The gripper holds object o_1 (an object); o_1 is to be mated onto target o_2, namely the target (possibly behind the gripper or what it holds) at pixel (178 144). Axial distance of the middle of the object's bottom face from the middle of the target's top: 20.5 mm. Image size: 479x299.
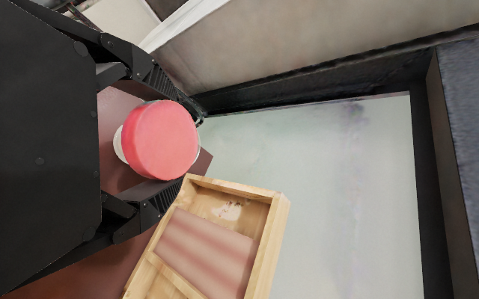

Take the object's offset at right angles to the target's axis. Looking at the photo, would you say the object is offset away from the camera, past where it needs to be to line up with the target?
No
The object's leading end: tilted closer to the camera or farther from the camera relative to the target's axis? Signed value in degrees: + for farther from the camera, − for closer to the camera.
-14
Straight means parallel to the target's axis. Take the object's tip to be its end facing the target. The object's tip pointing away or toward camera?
toward
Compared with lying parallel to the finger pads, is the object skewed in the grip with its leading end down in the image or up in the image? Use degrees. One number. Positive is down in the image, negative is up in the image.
0
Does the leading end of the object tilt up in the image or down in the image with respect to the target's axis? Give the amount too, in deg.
Down, 1°
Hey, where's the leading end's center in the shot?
[160, 140]
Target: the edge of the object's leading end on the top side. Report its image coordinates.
[160, 101]
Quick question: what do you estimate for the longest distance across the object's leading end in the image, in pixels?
78 px
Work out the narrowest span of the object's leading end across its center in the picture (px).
66 px
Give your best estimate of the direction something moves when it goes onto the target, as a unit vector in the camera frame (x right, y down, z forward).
[-0.79, -0.04, 0.61]
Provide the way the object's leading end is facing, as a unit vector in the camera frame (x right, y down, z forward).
[-0.91, -0.02, 0.41]
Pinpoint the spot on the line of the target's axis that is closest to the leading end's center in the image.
[189, 144]
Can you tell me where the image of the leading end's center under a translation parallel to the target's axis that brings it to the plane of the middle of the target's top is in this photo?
[150, 140]
